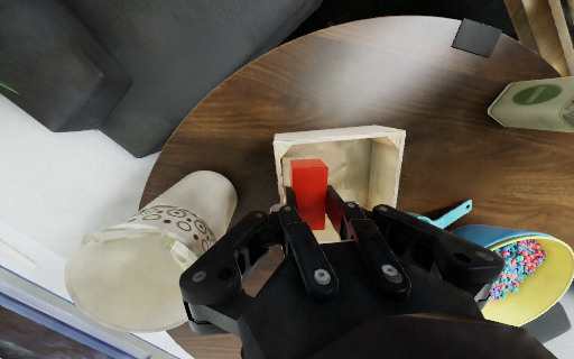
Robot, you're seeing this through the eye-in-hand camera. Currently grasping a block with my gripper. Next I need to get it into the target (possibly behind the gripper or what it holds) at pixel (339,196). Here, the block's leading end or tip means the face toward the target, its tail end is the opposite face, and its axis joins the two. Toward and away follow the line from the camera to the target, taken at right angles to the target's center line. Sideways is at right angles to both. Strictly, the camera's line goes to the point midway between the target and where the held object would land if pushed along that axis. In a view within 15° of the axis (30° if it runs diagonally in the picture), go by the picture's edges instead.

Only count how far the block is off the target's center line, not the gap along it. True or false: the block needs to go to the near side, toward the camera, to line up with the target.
False
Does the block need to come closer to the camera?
No.
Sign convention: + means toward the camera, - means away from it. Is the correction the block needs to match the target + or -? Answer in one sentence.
The correction is -.
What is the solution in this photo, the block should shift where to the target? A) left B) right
B
